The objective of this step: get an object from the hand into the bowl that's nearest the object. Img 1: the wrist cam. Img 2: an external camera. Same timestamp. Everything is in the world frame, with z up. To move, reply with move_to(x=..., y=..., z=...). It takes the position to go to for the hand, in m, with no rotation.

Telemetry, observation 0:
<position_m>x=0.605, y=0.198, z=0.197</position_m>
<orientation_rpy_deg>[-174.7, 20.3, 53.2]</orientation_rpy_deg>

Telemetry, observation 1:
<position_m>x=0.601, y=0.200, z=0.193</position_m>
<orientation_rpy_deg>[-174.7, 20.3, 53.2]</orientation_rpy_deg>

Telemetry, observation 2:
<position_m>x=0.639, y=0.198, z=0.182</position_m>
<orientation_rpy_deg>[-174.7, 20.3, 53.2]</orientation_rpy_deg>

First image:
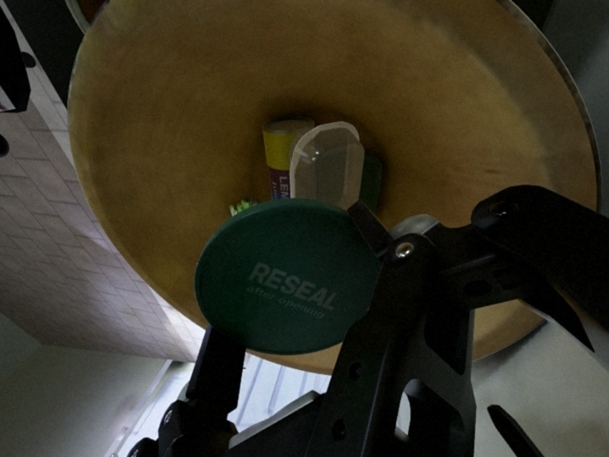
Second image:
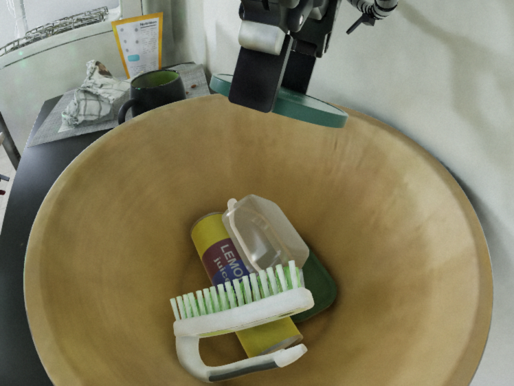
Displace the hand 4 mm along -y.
move_to(x=0.639, y=0.194, z=0.182)

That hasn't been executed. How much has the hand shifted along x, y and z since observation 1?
x=0.038, y=-0.002, z=-0.011

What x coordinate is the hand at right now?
0.639 m

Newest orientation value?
[-174.7, 20.3, 53.2]
